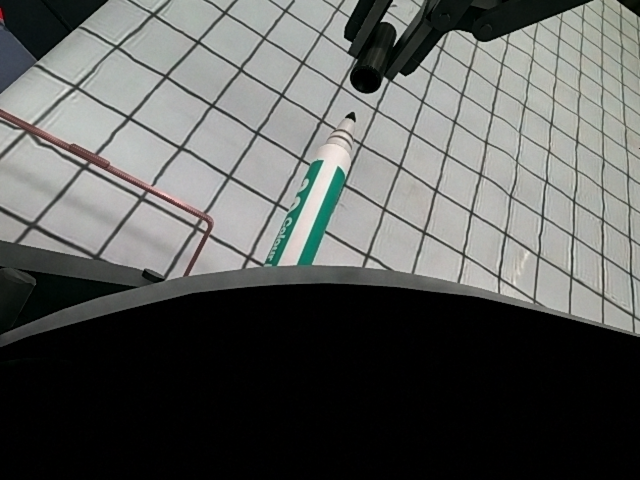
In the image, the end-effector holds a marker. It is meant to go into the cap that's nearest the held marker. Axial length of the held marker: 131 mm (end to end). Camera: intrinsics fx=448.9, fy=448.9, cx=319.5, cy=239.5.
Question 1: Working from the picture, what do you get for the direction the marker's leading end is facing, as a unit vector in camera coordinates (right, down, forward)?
[0.31, -0.79, 0.53]
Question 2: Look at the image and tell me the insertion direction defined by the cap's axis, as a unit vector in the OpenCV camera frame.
[0.30, -0.78, 0.54]
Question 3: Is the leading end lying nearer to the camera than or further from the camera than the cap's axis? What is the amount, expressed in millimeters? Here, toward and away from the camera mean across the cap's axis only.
3.0 mm further
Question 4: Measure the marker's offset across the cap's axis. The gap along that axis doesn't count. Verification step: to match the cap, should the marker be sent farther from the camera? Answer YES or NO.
NO
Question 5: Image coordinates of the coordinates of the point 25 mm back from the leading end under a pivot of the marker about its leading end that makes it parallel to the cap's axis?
(338, 148)
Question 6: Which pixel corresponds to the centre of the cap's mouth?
(365, 80)
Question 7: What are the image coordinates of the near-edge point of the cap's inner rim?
(369, 69)
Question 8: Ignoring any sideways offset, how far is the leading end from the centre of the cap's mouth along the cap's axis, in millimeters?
21.7 mm
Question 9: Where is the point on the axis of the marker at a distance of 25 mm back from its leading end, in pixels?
(337, 148)
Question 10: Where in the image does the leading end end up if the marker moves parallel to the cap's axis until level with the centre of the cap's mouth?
(364, 85)
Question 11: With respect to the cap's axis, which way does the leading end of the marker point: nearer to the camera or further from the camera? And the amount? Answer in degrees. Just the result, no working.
1 degree nearer
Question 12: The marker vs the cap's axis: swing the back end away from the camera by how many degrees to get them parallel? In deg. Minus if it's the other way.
-1
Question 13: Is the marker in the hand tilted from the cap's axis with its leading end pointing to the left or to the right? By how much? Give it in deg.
1 degree right
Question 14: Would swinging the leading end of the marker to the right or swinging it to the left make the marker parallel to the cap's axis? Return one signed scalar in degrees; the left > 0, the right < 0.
1
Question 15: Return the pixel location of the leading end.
(353, 112)
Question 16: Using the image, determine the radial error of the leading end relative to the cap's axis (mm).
3.0
